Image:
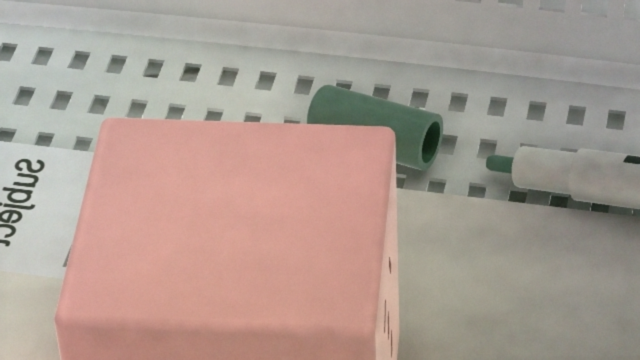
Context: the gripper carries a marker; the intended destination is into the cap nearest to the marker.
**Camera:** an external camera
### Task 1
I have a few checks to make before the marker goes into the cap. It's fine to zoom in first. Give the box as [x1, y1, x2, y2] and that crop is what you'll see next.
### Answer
[370, 40, 630, 300]
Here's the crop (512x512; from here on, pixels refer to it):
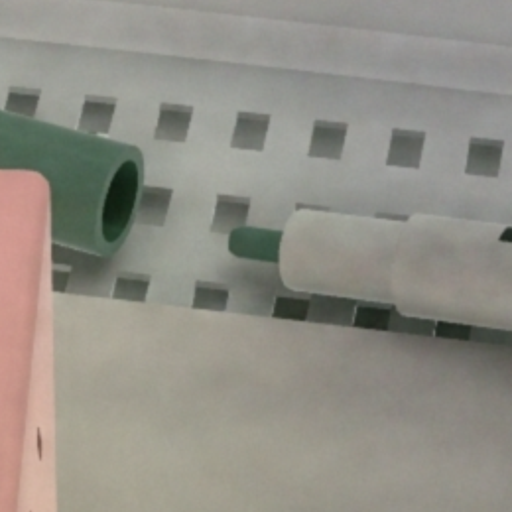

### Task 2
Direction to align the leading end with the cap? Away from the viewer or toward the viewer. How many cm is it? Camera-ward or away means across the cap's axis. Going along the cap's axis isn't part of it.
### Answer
Toward, 0.81 cm

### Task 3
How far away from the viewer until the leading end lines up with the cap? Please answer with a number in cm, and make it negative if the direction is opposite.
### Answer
-0.81

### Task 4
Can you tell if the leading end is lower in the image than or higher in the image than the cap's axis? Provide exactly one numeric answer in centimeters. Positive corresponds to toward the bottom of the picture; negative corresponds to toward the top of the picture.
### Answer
0.11

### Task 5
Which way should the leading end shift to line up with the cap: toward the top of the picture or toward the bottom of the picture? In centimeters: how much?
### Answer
Up, 0.11 cm
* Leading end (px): (229, 240)
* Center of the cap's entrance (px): (119, 201)
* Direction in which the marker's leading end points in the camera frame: [-0.89, -0.13, 0.44]
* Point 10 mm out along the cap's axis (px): (196, 222)
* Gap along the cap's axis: 1.19 cm
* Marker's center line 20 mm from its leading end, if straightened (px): (384, 282)
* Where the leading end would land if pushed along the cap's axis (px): (139, 215)
